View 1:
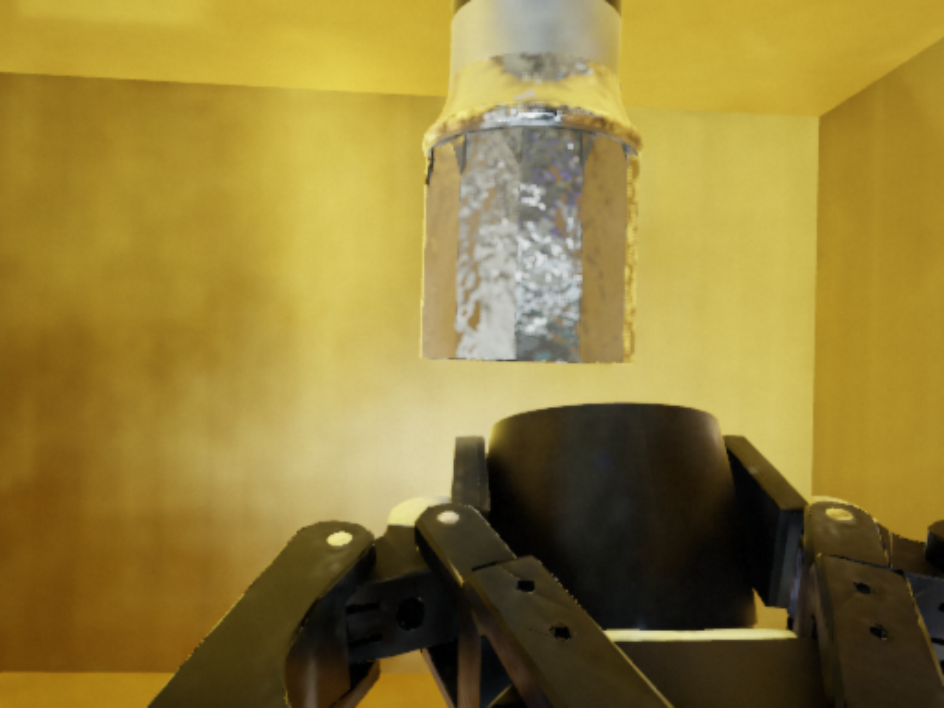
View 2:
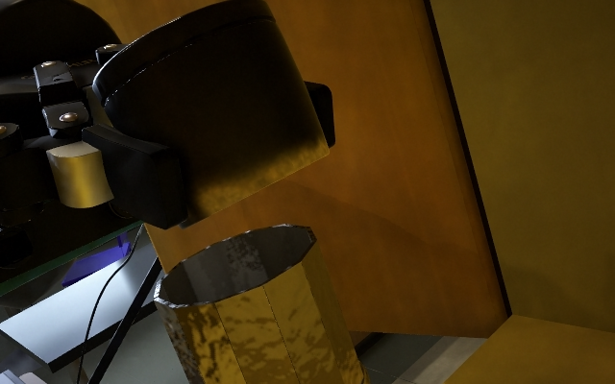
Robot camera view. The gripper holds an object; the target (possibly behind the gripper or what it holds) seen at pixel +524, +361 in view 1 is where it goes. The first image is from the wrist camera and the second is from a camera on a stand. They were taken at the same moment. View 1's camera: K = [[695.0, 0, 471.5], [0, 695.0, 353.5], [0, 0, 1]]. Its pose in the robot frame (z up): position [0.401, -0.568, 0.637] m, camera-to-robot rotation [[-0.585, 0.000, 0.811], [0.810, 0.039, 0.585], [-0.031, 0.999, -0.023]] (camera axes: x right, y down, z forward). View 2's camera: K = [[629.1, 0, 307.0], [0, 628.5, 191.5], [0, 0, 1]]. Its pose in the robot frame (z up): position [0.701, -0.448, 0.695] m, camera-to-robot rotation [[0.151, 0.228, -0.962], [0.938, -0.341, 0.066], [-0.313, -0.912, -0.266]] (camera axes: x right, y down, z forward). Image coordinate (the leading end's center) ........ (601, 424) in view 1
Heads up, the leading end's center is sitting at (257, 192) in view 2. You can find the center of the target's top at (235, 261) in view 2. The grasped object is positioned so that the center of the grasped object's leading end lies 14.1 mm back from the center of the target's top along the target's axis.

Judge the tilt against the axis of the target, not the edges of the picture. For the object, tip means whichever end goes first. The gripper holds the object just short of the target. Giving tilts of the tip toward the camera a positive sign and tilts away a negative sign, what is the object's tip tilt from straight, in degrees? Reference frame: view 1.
-15°

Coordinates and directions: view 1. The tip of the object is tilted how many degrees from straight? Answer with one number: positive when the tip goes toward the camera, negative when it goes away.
-15°

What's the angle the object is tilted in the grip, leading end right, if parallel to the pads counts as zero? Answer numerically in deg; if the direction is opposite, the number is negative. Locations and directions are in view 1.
0

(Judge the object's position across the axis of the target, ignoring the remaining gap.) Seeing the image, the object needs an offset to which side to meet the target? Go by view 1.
The left

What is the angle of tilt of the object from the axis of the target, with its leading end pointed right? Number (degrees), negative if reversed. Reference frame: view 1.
-4

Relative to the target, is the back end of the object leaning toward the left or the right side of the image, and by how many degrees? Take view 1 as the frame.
Toward the right side, 4 degrees

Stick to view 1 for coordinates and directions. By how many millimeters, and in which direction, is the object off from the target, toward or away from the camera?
1 mm toward the camera

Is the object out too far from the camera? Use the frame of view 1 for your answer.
No
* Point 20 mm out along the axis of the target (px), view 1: (521, 446)
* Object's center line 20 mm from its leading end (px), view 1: (606, 513)
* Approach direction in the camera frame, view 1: [0.03, -1.00, 0.02]
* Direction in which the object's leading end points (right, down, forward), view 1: [-0.01, -0.96, 0.28]
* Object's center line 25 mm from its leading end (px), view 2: (219, 119)
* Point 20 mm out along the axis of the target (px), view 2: (210, 199)
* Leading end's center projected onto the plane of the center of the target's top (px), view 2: (272, 233)
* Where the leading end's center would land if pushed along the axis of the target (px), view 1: (602, 363)

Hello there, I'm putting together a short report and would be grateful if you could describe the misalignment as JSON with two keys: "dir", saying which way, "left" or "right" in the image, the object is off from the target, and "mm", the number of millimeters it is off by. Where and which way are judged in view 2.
{"dir": "right", "mm": 13}

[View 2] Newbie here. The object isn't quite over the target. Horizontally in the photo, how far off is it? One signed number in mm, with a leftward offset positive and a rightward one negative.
-13 mm
